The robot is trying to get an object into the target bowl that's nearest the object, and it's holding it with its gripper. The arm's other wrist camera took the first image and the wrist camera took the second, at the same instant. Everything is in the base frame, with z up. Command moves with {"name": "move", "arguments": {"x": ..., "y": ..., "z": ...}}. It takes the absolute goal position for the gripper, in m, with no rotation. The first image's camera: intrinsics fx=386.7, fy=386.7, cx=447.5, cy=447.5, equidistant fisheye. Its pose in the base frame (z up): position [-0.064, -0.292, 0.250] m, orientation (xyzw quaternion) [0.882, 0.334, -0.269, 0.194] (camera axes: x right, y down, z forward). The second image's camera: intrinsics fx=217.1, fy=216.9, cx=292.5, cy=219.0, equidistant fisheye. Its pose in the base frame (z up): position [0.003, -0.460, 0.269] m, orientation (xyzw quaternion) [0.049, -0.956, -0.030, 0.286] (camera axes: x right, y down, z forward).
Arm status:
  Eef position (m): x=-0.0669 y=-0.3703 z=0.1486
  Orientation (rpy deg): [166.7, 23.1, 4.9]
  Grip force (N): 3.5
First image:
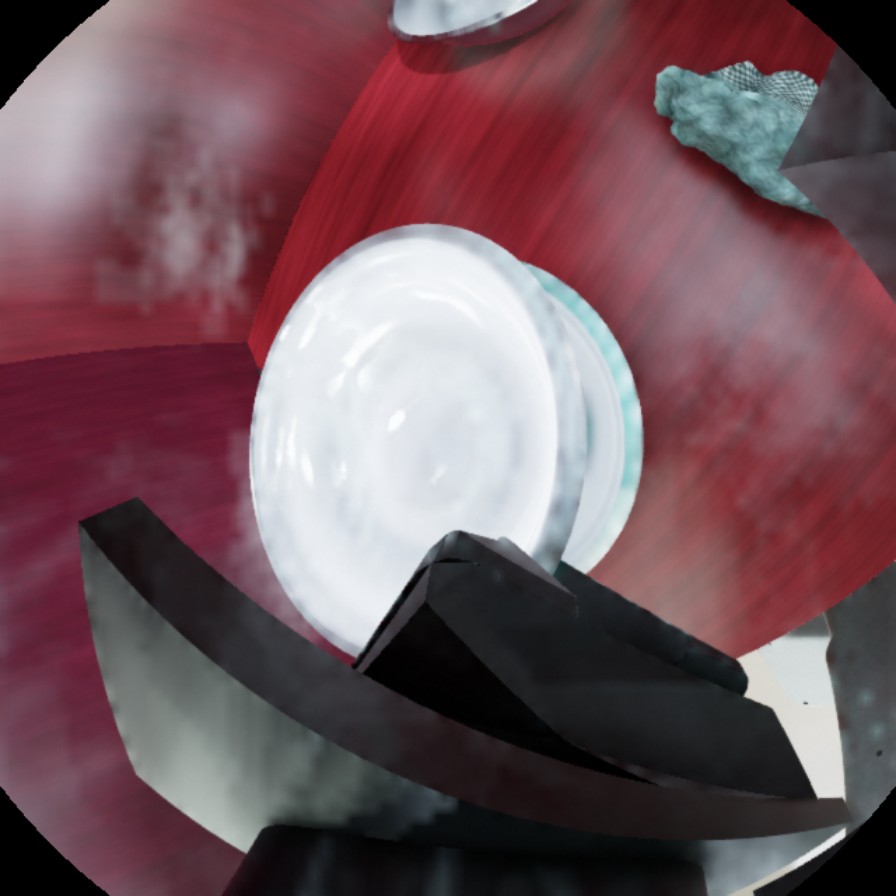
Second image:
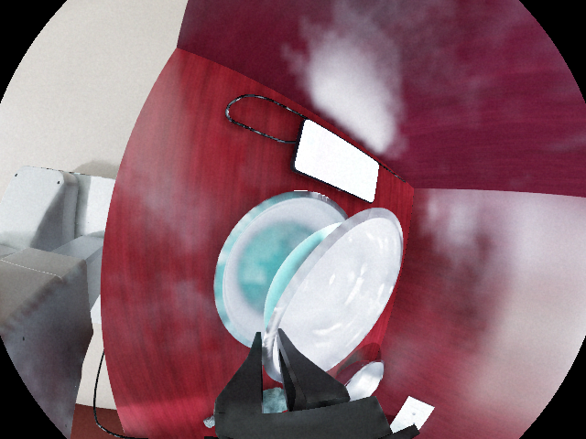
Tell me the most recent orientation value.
[166.7, 23.1, 4.9]
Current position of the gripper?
x=-0.0669 y=-0.3703 z=0.1486
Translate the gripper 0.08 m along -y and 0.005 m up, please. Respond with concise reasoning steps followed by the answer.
Now at x=-0.0669 y=-0.3703 z=0.1486
Move by x=0.0000 y=-0.0800 z=0.0050
x: -0.0669 + 0.0000 = -0.0669
y: -0.3703 - 0.0800 = -0.4503
z: 0.1486 + 0.0050 = 0.1536
=> {"name": "move", "arguments": {"x": -0.0669, "y": -0.4503, "z": 0.1536}}
